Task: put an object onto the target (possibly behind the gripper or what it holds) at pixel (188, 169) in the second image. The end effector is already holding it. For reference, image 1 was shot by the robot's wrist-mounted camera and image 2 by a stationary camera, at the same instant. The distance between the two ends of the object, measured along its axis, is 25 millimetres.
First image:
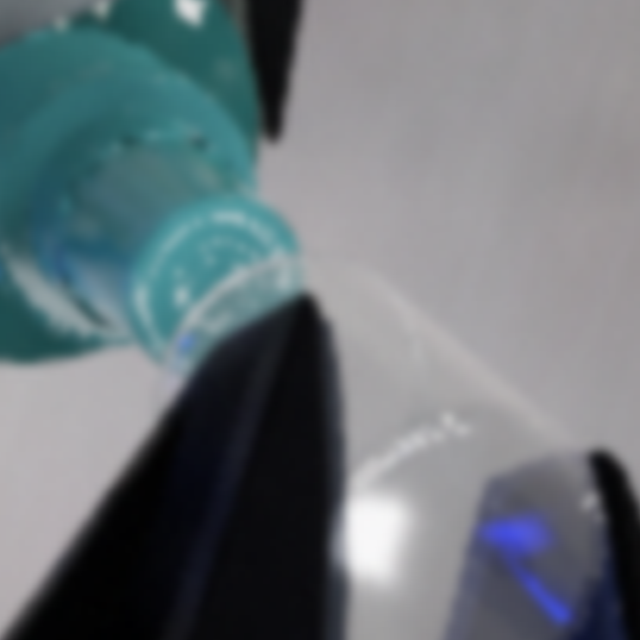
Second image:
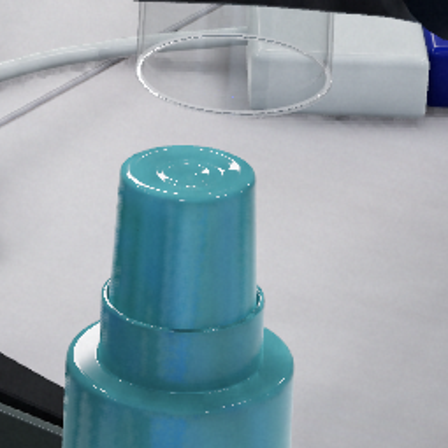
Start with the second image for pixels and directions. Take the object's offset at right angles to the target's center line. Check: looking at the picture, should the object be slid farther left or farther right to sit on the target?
Farther left

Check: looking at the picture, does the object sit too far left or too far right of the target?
Too far right

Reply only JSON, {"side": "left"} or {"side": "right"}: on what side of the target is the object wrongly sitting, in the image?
{"side": "right"}
